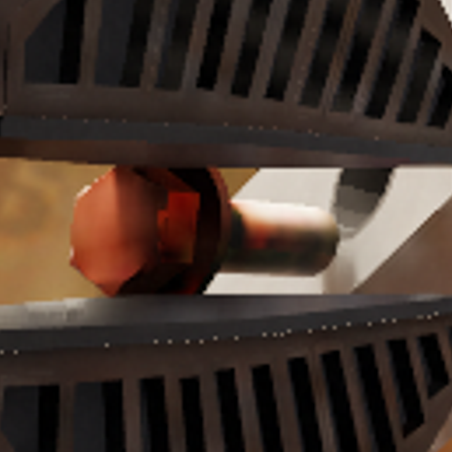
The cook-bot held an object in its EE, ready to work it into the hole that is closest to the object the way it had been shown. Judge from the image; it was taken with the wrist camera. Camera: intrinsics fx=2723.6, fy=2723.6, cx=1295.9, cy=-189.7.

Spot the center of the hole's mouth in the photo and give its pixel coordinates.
x=365, y=174
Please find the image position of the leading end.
x=315, y=242
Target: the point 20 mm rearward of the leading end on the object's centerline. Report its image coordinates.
x=130, y=236
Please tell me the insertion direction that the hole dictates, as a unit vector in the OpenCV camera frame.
[0.70, 0.35, 0.62]
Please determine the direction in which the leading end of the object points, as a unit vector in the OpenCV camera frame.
[0.35, 0.17, 0.92]
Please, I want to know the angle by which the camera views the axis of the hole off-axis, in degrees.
66°
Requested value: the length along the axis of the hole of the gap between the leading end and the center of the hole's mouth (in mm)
2.6 mm
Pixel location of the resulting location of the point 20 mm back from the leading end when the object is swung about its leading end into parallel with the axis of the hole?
x=71, y=177
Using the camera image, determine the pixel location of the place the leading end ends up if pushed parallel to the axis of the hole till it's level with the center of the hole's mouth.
x=345, y=250
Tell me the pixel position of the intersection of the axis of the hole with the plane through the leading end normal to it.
x=335, y=166
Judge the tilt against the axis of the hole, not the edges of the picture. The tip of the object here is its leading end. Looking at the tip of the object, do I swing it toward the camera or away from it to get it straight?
Toward
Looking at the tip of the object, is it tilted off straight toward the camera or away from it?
Away
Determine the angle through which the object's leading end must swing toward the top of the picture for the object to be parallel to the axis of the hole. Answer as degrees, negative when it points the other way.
-8
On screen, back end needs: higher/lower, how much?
Higher, 8°
